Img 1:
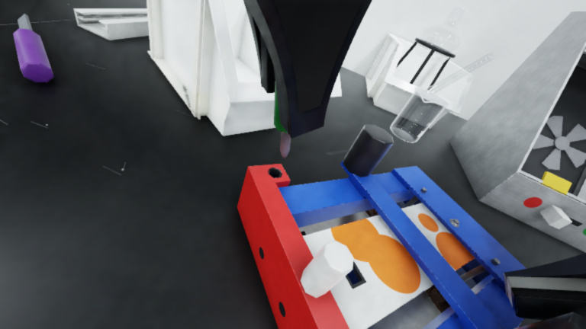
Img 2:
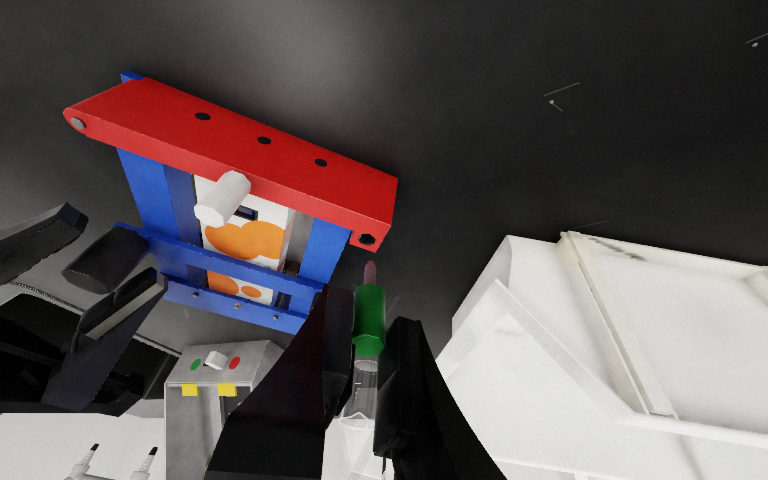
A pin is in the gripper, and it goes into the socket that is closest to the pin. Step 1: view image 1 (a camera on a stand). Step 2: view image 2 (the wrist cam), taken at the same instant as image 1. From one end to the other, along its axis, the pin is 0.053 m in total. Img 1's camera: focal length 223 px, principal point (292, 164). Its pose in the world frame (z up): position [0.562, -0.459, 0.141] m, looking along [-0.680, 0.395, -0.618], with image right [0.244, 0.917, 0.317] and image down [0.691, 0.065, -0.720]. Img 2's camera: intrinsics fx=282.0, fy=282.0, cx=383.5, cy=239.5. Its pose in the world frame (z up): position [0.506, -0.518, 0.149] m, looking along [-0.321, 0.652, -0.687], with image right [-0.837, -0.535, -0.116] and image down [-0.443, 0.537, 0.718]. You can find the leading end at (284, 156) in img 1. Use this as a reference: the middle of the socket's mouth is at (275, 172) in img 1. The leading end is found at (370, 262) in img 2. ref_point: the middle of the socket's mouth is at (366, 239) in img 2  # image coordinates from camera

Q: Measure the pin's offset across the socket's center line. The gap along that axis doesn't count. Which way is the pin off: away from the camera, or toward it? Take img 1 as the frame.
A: away
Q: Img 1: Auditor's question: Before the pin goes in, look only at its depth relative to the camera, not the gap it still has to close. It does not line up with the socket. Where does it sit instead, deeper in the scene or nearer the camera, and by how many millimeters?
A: Deeper in the scene, 8.9 mm
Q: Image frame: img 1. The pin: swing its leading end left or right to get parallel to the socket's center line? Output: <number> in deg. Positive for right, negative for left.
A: -12
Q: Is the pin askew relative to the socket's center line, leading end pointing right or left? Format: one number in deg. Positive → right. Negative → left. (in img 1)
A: 12
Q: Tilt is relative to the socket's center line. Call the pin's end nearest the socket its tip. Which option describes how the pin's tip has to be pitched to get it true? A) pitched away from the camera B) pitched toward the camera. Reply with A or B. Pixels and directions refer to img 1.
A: B
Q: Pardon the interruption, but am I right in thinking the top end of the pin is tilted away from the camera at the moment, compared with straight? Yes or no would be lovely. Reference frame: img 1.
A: No
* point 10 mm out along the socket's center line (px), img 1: (279, 161)
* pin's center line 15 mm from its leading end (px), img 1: (285, 138)
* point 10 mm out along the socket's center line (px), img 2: (363, 253)
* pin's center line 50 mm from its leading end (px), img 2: (366, 340)
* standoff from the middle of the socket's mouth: 8.4 mm
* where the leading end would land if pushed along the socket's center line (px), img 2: (373, 250)
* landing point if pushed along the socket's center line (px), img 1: (280, 165)
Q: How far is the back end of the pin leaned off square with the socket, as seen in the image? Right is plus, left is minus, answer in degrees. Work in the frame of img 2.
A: 5°
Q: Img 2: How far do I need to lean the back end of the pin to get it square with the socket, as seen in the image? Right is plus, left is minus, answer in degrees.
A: -5°
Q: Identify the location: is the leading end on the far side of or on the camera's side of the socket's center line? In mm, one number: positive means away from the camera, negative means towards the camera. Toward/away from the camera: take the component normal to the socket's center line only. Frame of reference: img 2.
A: 7.7
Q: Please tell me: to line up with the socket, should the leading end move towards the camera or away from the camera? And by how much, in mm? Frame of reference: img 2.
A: towards, 7.7 mm
